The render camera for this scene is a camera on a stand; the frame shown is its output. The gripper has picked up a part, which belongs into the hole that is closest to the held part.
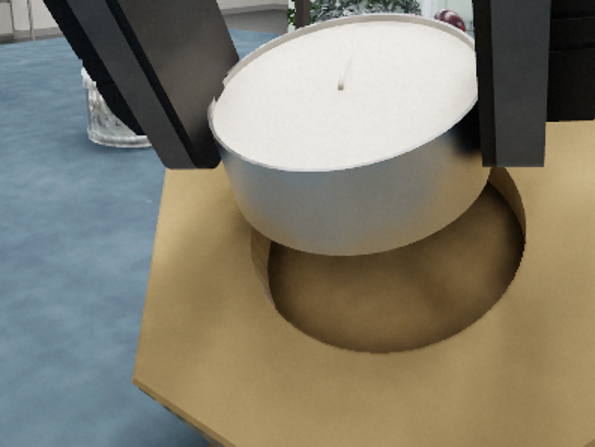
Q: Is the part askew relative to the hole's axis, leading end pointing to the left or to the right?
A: left
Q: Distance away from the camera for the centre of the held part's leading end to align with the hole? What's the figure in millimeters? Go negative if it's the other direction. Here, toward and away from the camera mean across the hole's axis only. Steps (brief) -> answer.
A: Leading end at (355, 163), hole at (377, 222)
Gap along the axis ≈ 6.5 mm
Pushed straight in, it lands at (364, 187)
Its miss has a component of 37.5 px further from the camera
Scale that way ≈ 5.36 px/mm
Offset = 37.5 / 5.36 = 7.0 mm
Answer: -7.0
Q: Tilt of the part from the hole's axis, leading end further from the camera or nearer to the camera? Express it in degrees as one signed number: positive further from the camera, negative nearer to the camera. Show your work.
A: If it were straight, the part would be seen about 38° from end-on
It's seen about 51° from end-on
Its back end leans 51 - 38 = 13° further from the camera, so its leading end points nearer to the camera
Answer: -13
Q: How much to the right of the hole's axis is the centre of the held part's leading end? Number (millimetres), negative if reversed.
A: -0.2
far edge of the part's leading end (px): (330, 98)
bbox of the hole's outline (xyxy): [250, 119, 526, 352]
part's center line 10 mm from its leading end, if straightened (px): (341, 121)
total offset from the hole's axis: 7.0 mm
